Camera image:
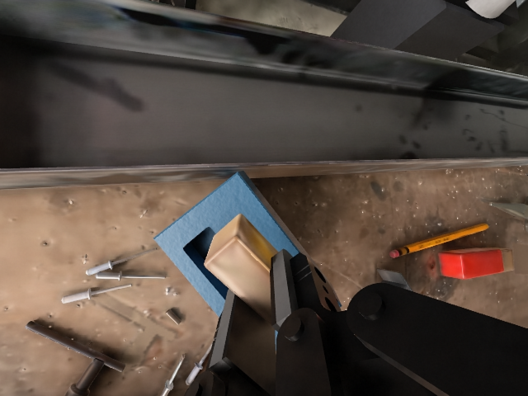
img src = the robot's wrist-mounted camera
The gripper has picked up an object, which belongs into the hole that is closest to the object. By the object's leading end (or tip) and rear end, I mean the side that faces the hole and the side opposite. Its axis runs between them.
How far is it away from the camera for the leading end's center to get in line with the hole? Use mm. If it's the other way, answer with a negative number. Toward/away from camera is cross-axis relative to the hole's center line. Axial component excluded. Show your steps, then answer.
Leading end at (270, 268), hole at (229, 278)
Gap along the axis ≈ 27.8 mm
Pushed straight in, it lands at (271, 248)
Its miss has a component of 39.3 px towards the camera
Scale that way ≈ 1.68 px/mm
Offset = 39.3 / 1.68 = 23.4 mm
So: 23.4
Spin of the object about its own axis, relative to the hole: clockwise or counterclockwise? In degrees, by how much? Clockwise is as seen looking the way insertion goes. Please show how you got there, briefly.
Across its leading end, its midline runs from (256, 279) to (285, 258)
Matched to the hole, that would run from (255, 278) to (286, 258)
So it's rolled about 2° counterclockwise
So: 2 deg counterclockwise
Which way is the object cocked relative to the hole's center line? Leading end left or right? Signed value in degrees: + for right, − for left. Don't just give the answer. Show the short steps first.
Leading end at (270, 268)
10 mm back along its center line: (271, 283)
If it were straight, that would be at (270, 278)
The difference has a component of 2.3 px right
At about 2.42 px/mm, that's 2.3 / 2.42 = 1.0 mm
Its rear end leans asin(1.0 / 10) = 6° that way, so its leading end points left
So: -6
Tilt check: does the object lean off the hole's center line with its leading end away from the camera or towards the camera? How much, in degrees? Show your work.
If it were straight, the object would be seen about 23° from end-on
It's seen about 35° from end-on
Its rear end leans 35 - 23 = 12° away from the camera, so its leading end points towards the camera
So: 12 deg towards
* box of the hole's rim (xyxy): [181, 225, 276, 329]
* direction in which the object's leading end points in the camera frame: [-0.02, -0.34, 0.94]
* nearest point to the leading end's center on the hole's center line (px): (219, 305)
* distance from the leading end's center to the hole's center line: 30.2 mm
